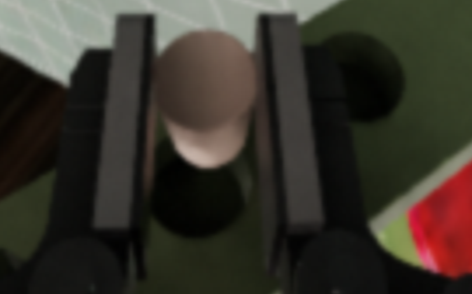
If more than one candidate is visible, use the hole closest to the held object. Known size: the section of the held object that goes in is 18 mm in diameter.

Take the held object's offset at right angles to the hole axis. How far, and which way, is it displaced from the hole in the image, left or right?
1.7 mm right

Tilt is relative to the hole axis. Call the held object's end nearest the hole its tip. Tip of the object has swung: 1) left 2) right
2

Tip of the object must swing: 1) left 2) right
1

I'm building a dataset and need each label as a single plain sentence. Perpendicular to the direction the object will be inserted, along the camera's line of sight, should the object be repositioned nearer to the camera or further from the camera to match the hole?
It should be repositioned nearer to the camera.

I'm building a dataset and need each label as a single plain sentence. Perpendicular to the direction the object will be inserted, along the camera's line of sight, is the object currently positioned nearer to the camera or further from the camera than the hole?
It is positioned further from the camera.

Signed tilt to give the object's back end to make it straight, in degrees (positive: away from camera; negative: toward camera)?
+3°

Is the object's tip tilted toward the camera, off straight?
No.

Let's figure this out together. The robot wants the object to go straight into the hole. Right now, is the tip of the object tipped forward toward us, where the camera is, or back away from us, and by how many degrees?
Back away from us, 3 degrees.
